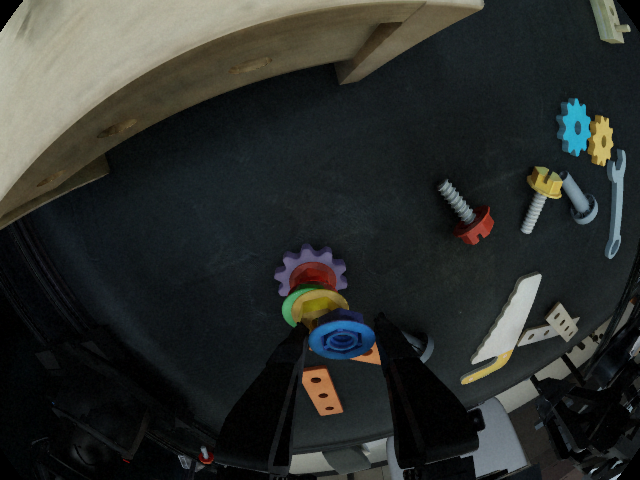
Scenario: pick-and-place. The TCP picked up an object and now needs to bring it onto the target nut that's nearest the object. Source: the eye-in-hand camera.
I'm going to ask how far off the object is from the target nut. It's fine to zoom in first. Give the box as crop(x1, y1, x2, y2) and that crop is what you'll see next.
crop(250, 250, 420, 420)
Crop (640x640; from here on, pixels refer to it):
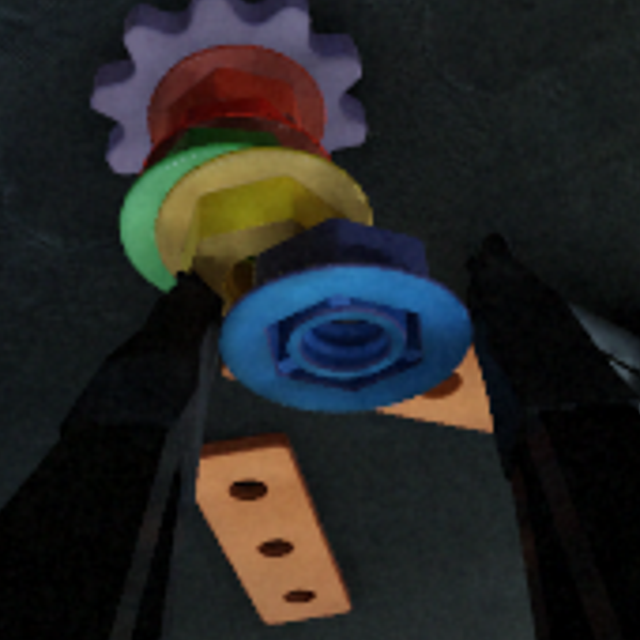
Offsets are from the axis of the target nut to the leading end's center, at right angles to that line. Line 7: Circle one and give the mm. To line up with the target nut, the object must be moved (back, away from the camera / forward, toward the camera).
Back, away from the camera, 2.9 mm
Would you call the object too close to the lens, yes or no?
Yes
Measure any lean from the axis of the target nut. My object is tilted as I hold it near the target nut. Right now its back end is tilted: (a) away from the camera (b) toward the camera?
a
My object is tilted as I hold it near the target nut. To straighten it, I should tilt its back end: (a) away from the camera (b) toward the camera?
b
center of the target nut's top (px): (267, 285)
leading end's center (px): (343, 278)
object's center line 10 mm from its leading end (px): (345, 333)
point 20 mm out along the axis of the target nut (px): (273, 387)
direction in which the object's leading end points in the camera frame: [0.02, -0.54, 0.84]
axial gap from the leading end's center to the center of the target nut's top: 3.2 mm
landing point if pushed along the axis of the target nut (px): (340, 263)
